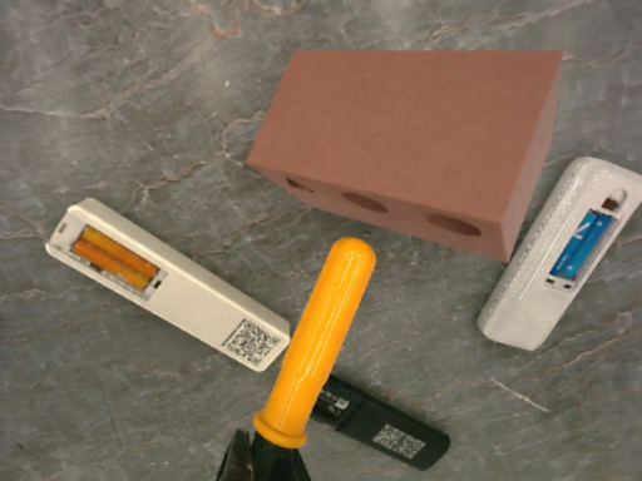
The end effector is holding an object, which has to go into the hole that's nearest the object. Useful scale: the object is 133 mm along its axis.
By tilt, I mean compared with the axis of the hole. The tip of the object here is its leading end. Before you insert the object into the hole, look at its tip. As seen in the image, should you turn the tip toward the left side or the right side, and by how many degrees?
The left side, 2 degrees
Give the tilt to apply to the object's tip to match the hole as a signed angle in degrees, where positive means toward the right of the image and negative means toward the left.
-2°
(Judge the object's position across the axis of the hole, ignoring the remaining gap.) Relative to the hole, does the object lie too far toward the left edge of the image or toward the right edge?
It lies too far toward the right edge.
